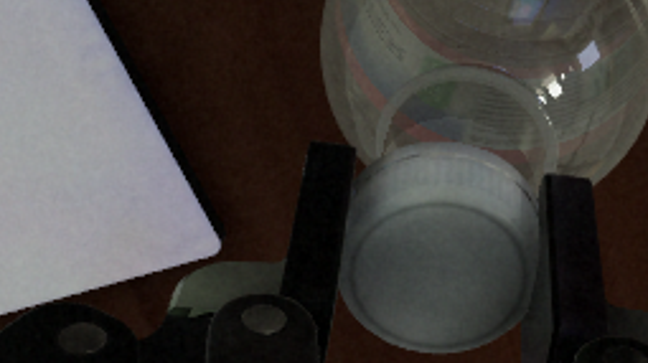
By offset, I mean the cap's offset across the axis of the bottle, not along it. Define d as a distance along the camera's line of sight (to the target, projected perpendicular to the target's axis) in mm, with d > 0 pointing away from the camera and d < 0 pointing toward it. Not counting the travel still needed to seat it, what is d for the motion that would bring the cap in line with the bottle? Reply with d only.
4.1
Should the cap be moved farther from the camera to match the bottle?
Yes
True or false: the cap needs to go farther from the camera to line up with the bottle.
True
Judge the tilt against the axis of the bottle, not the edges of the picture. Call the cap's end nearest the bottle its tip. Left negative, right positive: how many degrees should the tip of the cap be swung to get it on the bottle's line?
7°
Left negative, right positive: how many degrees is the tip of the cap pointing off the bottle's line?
-7°
